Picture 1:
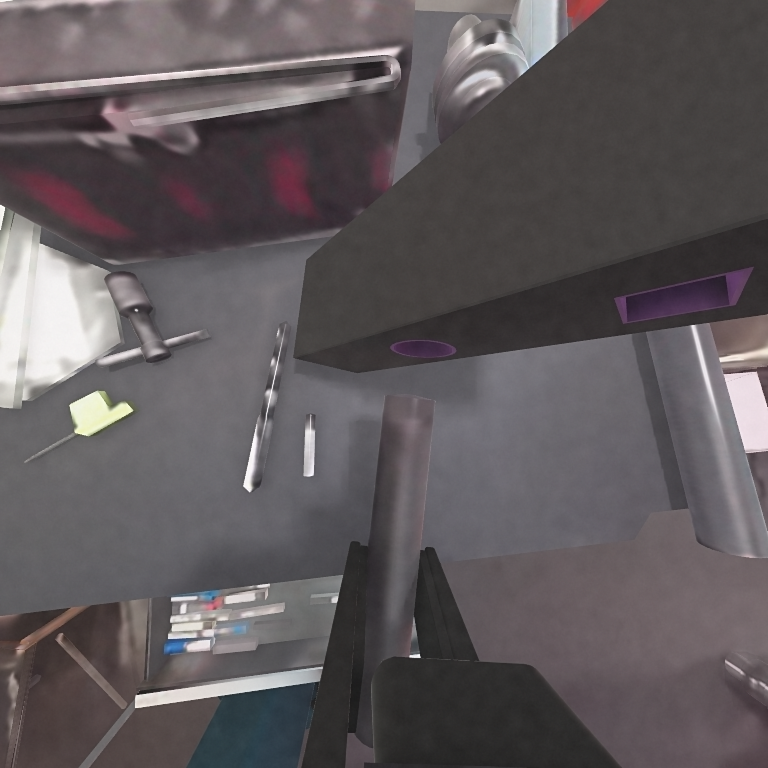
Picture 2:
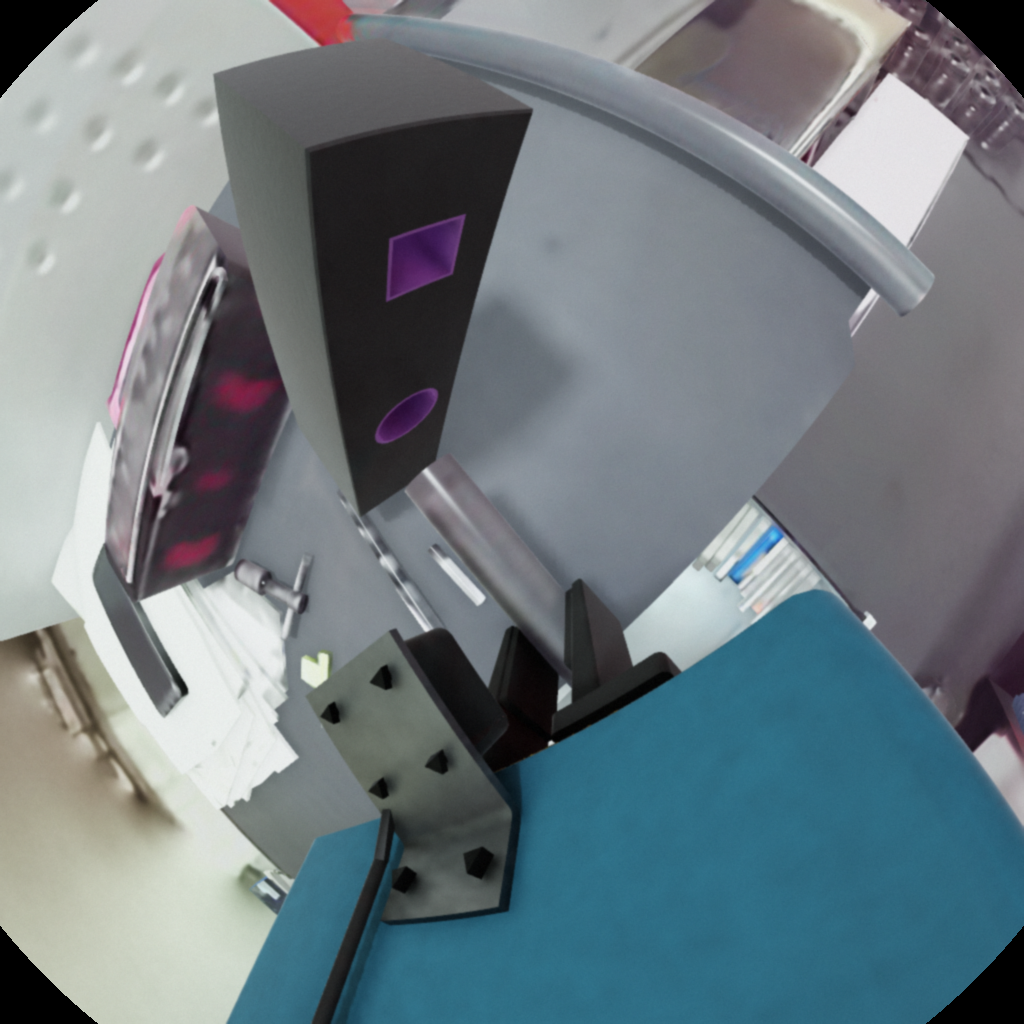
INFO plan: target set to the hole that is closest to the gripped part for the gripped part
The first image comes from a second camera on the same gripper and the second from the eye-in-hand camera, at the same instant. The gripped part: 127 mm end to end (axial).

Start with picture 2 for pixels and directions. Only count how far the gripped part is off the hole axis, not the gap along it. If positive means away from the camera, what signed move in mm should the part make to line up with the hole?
+2.4 mm
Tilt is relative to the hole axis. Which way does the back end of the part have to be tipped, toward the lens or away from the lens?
Toward the lens
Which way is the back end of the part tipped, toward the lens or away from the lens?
Away from the lens
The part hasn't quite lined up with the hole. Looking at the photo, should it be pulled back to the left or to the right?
It should be pulled back to the right.
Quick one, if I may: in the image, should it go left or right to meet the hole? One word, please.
right
